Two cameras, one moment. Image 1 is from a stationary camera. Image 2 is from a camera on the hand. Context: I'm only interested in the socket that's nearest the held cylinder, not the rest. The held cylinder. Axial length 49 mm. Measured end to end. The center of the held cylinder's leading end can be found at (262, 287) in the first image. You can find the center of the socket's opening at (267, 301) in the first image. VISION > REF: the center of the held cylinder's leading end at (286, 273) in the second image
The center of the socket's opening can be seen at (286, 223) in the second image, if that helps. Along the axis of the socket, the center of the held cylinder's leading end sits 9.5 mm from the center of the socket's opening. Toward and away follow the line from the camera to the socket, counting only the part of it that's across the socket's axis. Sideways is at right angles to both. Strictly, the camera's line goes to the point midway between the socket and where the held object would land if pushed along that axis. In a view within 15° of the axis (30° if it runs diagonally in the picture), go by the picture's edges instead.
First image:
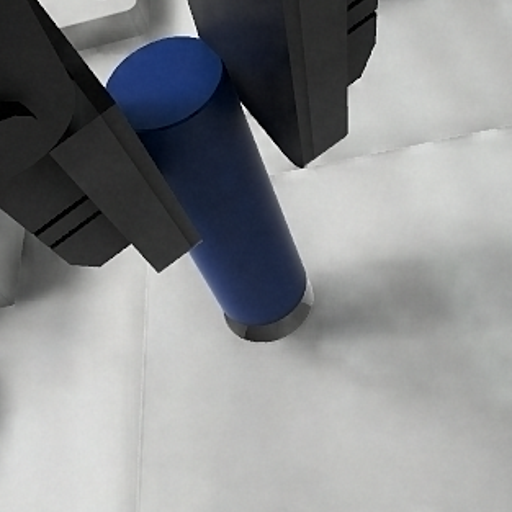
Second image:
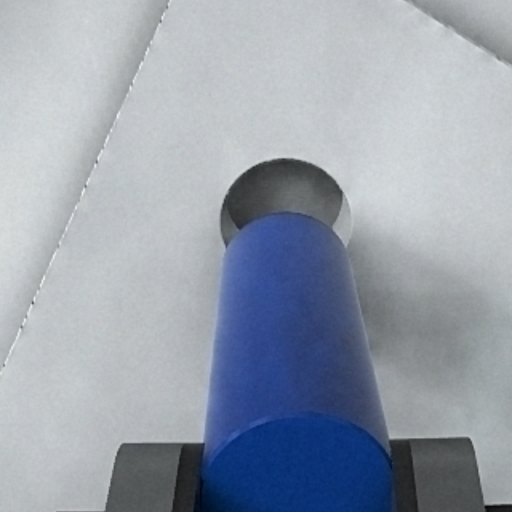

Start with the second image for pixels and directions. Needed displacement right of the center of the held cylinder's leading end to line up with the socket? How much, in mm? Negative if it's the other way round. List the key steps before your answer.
Leading end at (286, 273), socket at (286, 223)
Gap along the axis ≈ 9.5 mm
Pushed straight in, it lands at (284, 247)
Its miss has a component of 3.1 px left
Scale that way ≈ 7.62 px/mm
Offset = 3.1 / 7.62 = 0.4 mm
Final answer: 0.4
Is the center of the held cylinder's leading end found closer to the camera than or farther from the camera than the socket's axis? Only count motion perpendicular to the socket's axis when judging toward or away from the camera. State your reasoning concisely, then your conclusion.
The second image: leading end at (286, 273), socket at (286, 223)
The first image: leading end at (262, 287), socket at (267, 301)
Let g be the gap along the axis, d the offset away from the second image's camera, and s the offset to the right in the second image
s ≈ -0.4 mm
In the second image it looks 6.0 mm out along the axis: 0.31 g + 0.95 d = 6.0
In the first image it looks 2.7 mm out along the axis: 0.57 g - 0.8 d + 0.18 s = 2.7
Solving: g = 9.4 mm, d = 3.2 mm
Final answer: farther
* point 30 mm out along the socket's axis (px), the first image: (219, 203)
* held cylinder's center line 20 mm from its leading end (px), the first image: (229, 219)
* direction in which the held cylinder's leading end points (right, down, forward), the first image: [0.26, 0.49, 0.83]
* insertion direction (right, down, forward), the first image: [0.26, 0.50, 0.83]
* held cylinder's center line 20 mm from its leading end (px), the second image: (290, 343)
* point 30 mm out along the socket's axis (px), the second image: (293, 314)
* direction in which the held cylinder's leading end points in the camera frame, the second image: [-0.07, -0.49, 0.87]
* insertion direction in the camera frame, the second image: [-0.07, -0.48, 0.87]
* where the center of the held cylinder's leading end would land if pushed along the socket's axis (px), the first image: (275, 314)
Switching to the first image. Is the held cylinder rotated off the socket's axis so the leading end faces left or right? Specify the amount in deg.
0°
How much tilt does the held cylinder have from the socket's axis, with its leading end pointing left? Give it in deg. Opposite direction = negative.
0
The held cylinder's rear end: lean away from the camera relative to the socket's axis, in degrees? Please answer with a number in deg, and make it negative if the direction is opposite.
-1
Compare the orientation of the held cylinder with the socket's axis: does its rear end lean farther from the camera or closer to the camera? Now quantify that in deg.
1° closer
